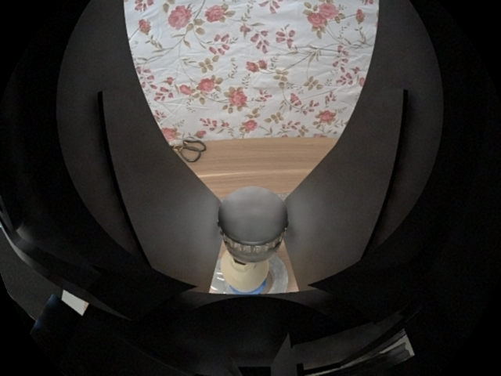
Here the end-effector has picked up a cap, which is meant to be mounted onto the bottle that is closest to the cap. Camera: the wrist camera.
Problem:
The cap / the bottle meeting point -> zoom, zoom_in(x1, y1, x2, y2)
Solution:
zoom_in(170, 200, 290, 320)
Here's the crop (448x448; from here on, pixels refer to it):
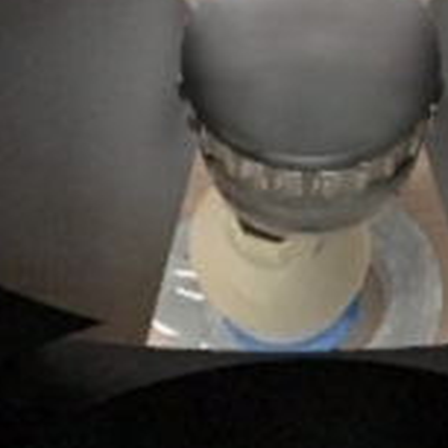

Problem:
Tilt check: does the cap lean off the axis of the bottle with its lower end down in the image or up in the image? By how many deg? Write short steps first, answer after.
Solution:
Lower end at (310, 142)
20 mm back along its center line: (310, 81)
If it were straight, that would be at (311, 93)
The difference has a component of 11.6 px up in the image
At about 6.9 px/mm, that's 11.6 / 6.9 = 1.7 mm
Its top leans asin(1.7 / 20) = 5° that way, so its lower end points down in the image
Answer: 5° down

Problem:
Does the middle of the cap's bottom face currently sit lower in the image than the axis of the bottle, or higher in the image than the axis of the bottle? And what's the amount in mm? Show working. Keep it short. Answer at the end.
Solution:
Lower end at (310, 142), bottle at (275, 198)
Gap along the axis ≈ 75.8 mm
Pushed straight on, it lands at (308, 234)
Its miss has a component of 35.4 px down in the image
Scale that way ≈ 3.62 px/mm
Offset = 35.4 / 3.62 = 9.8 mm
Answer: 9.8 mm lower

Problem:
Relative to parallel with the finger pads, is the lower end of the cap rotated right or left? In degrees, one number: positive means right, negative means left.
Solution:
0

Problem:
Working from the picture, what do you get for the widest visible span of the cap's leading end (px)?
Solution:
209

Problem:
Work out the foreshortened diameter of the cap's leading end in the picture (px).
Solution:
188

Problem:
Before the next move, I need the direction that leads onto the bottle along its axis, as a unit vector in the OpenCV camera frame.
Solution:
[0.00, 0.57, 0.82]
